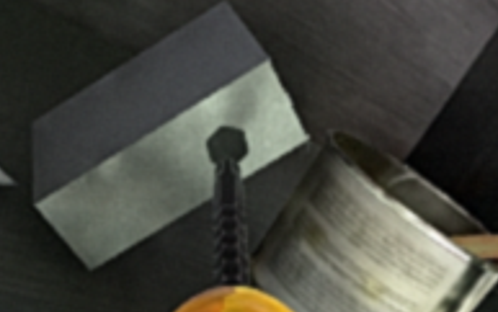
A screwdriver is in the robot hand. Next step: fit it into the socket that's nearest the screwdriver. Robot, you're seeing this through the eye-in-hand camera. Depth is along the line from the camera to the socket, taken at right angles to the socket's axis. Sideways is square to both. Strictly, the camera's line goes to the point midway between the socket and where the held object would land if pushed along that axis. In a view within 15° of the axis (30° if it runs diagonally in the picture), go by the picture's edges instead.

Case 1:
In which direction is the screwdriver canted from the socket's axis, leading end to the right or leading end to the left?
right
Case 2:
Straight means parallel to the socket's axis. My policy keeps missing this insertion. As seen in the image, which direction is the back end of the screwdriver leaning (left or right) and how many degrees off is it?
Left, 10 degrees
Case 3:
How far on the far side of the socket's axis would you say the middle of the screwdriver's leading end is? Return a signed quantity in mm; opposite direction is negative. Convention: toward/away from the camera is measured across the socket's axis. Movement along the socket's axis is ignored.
0.3
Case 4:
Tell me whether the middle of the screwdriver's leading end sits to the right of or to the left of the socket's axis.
left
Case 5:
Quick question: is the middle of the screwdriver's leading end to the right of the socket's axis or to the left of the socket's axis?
left
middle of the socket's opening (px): [227, 147]
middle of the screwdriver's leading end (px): [227, 158]
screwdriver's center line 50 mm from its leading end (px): [231, 286]
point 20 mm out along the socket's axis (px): [246, 186]
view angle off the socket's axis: 25°
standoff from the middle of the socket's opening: 4.3 mm
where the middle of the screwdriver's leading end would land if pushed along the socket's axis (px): [223, 150]
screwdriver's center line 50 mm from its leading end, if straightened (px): [284, 278]
